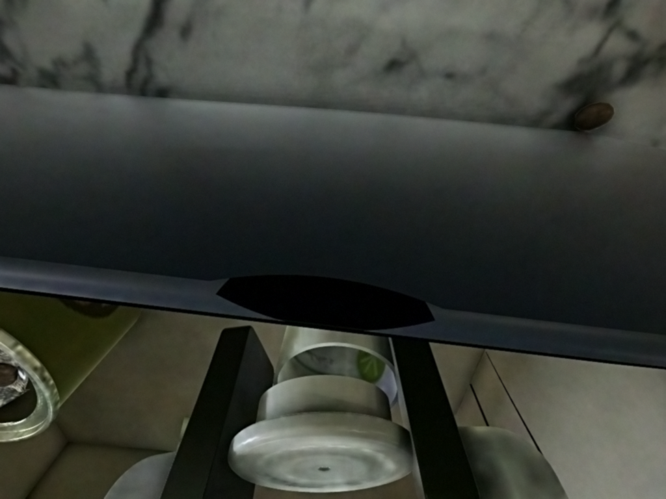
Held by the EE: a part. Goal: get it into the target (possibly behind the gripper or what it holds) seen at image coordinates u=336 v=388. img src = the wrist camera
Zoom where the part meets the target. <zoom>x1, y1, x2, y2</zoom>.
<zoom>170, 249, 420, 499</zoom>
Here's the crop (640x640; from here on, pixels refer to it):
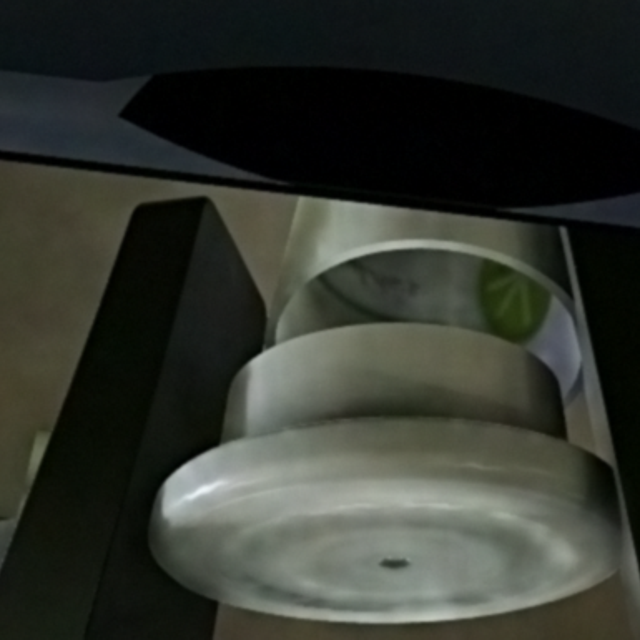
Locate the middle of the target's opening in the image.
[427, 356]
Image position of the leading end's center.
[395, 405]
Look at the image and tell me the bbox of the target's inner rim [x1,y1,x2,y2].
[276, 247, 581, 445]
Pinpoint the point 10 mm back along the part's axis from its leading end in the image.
[394, 548]
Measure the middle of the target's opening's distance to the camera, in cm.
7.7 cm
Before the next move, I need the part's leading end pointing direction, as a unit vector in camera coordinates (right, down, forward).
[-0.02, -0.64, 0.77]
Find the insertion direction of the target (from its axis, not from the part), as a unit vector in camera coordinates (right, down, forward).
[0.05, -0.49, 0.87]
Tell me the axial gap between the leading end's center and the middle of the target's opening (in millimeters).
6
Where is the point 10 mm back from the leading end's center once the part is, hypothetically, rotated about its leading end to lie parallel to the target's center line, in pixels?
[385, 538]
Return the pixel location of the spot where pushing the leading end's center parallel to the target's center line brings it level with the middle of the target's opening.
[400, 341]
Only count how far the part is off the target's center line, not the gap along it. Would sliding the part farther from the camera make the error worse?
No
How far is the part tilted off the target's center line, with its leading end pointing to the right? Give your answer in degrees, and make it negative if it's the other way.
-4
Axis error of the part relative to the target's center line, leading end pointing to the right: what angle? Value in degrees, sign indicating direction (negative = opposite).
-4
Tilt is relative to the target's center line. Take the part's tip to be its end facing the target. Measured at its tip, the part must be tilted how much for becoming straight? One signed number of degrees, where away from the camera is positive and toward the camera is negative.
+10°
